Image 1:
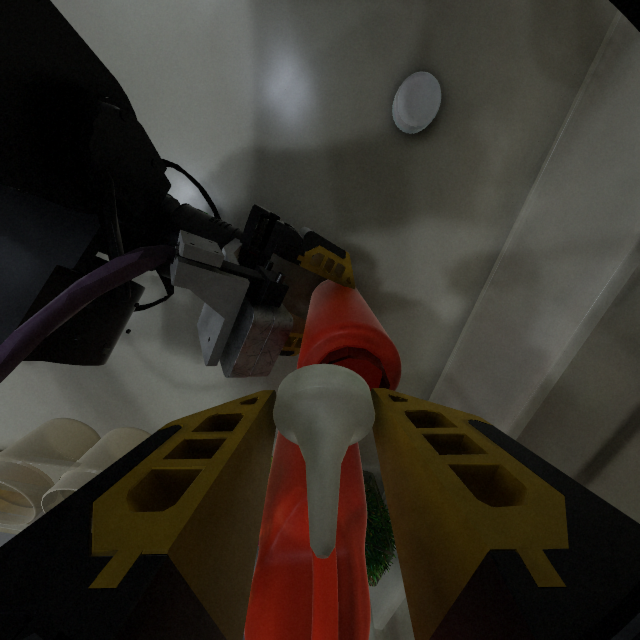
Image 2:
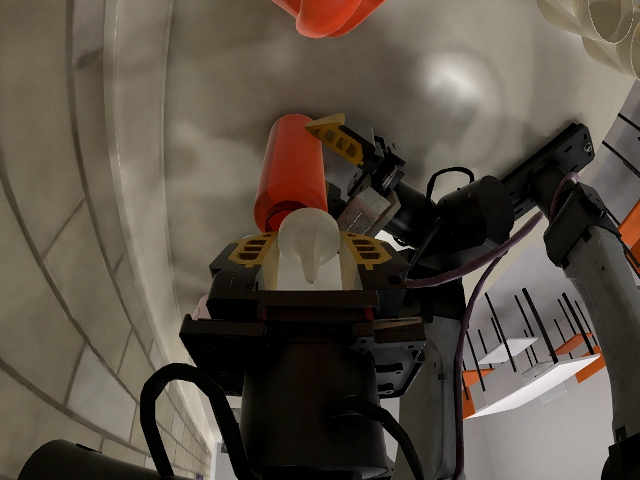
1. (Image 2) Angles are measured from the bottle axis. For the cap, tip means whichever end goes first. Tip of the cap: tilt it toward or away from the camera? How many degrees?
Toward, 11°
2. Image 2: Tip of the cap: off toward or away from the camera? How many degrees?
Away, 11°
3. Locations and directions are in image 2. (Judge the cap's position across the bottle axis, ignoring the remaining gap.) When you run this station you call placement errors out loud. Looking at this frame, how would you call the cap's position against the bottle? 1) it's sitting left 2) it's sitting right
2
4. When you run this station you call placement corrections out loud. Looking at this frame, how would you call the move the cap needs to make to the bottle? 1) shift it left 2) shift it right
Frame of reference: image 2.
1
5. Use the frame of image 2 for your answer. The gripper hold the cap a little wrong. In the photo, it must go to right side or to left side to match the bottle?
Left side
